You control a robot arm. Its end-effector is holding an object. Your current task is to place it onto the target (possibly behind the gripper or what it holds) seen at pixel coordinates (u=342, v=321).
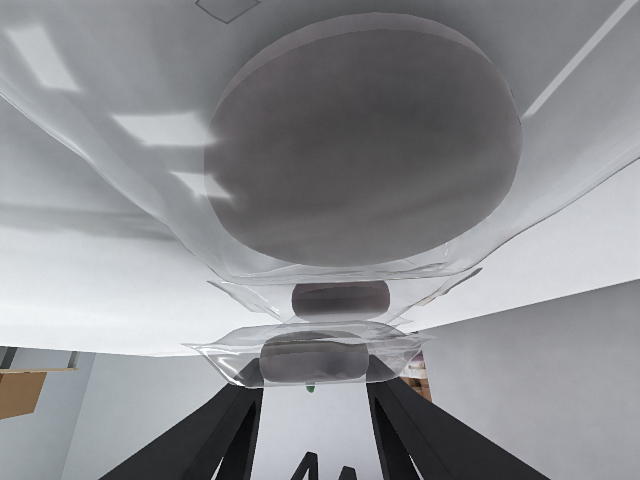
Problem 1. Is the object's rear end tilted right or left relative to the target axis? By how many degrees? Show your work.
Leading end at x=313, y=333
10 mm back along its center line: x=314, y=360
If it were straight, that would be at x=314, y=360
The difference has a component of 0.0 px left
At about 2.58 px/mm, that's 0.0 / 2.58 = 0.0 mm
Its rear end leans asin(0.0 / 10) = 0° that way
Answer: 0°

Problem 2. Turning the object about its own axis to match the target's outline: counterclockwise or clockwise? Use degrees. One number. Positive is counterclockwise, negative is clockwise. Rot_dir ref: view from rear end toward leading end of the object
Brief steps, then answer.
Across its leading end, its midline runs from x=250, y=336 to x=375, y=330
Matched to the target, that would run from x=250, y=336 to x=376, y=330
So it's rolled about 1° clockwise
Answer: 1

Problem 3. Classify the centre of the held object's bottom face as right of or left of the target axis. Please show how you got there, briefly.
Leading end at x=313, y=333, target at x=342, y=321
Gap along the axis ≈ 4.2 mm
Pushed straight on, it lands at x=313, y=322
Its miss has a component of 29.3 px left
Scale that way ≈ 2.43 px/mm
Offset = 29.3 / 2.43 = 12.1 mm
Answer: Left

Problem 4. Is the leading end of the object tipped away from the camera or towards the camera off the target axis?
Away

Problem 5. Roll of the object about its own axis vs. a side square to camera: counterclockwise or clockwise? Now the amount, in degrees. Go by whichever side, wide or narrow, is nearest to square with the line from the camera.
Counterclockwise, 2°
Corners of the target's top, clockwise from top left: x=273, y=314, x=419, y=307, x=387, y=326, x=291, y=330
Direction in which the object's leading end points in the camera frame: [-0.04, -0.87, 0.48]
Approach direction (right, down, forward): [-0.04, -0.91, 0.42]
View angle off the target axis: 83°
